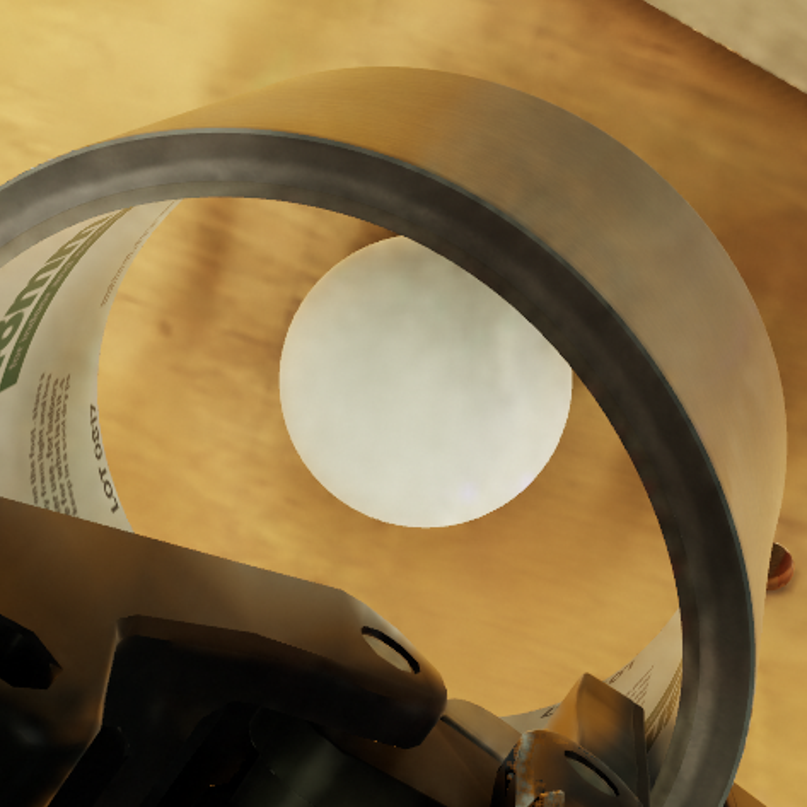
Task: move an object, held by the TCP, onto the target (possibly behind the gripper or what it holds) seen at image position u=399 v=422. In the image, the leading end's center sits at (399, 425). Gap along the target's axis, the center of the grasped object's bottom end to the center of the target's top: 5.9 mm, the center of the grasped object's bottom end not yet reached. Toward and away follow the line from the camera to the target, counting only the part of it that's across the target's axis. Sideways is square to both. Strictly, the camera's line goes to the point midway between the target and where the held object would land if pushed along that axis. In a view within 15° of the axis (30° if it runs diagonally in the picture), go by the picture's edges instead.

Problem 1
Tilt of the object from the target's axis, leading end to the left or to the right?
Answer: right
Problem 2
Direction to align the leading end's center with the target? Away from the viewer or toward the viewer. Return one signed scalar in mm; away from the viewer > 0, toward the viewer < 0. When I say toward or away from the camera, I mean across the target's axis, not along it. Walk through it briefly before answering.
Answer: Leading end at (399, 425), target at (399, 422)
Gap along the axis ≈ 5.9 mm
Pushed straight on, it lands at (408, 411)
Its miss has a component of 14.6 px toward the viewer
Scale that way ≈ 7.55 px/mm
Offset = 14.6 / 7.55 = 1.9 mm
Final answer: 1.9
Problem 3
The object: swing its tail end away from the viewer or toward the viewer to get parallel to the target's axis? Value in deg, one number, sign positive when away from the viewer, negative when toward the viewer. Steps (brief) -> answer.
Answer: Leading end at (399, 425)
30 mm back along its center line: (315, 518)
If it were straight, that would be at (343, 515)
The difference has a component of 18.6 px away from the viewer
At about 8.94 px/mm, that's 18.6 / 8.94 = 2.1 mm
Its tail end leans asin(2.1 / 30) = 4° that way, so its leading end points toward the viewer
Final answer: -4
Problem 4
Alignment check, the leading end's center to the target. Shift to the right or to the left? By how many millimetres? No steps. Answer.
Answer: left, 0.2 mm
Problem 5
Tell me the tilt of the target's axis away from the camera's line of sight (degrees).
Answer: 21 deg
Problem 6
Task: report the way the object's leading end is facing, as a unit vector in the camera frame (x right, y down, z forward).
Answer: [0.25, -0.21, 0.94]
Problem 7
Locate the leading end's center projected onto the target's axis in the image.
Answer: (389, 437)
